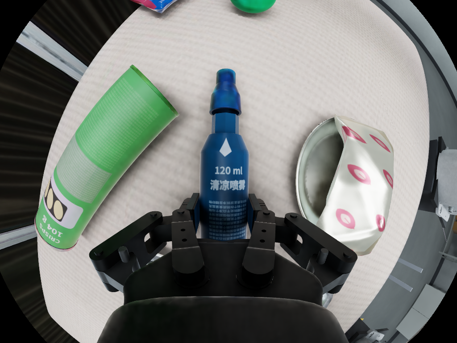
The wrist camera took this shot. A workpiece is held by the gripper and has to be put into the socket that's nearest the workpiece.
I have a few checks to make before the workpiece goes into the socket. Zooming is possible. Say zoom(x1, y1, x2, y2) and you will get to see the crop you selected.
zoom(150, 100, 290, 240)
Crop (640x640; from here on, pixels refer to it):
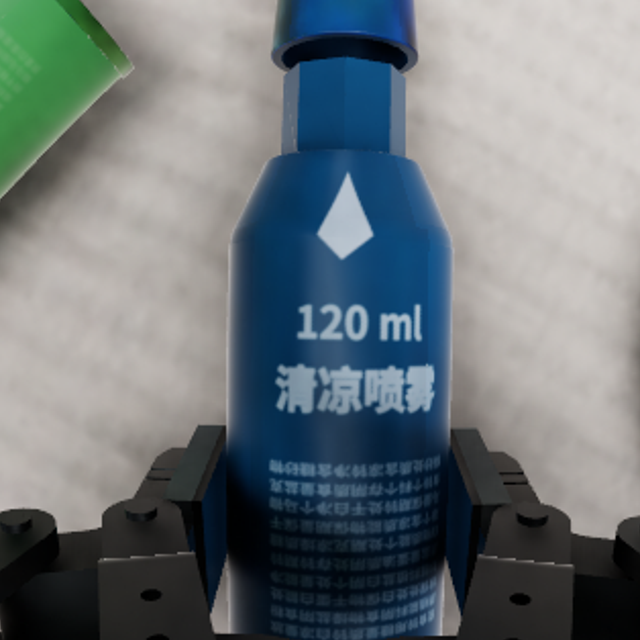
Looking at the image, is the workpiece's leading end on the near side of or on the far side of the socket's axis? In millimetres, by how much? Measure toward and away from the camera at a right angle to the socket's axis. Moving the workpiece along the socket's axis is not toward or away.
1.7 mm to the near side
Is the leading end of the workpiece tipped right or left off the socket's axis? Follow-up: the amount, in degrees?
0°
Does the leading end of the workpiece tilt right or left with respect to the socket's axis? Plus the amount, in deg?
0°
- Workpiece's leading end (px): (344, 76)
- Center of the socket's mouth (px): (344, 59)
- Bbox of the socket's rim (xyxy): [282, 37, 407, 79]
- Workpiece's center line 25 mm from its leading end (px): (342, 202)
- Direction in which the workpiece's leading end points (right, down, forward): [0.02, -1.00, -0.01]
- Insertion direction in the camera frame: [0.01, -1.00, 0.01]
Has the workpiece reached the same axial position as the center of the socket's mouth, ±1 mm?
No
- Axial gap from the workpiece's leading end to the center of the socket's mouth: 4.1 mm
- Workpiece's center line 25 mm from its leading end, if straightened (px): (343, 202)
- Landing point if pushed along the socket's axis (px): (345, 56)
